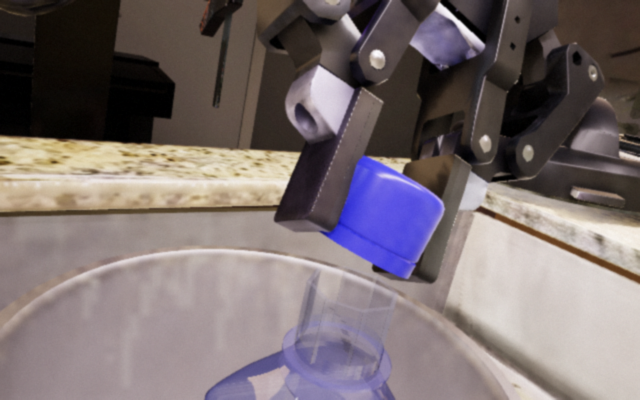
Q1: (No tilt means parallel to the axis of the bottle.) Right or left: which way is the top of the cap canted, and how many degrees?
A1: Right, 15 degrees
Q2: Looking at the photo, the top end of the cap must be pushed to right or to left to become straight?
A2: left
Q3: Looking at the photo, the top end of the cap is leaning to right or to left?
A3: right
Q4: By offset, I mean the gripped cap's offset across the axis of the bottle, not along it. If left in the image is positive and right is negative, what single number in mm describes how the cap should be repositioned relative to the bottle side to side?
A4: -1.6 mm
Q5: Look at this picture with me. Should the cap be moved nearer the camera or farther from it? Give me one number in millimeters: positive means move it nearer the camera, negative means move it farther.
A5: +1.3 mm
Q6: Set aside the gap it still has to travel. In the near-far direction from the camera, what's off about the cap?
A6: It's too far from the camera.
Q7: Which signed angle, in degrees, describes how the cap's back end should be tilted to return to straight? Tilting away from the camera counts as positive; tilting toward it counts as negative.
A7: -16°
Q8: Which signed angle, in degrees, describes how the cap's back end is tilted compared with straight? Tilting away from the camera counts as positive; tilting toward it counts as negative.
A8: +16°
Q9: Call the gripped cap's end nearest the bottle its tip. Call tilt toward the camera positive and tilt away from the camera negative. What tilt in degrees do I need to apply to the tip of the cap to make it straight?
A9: -16°
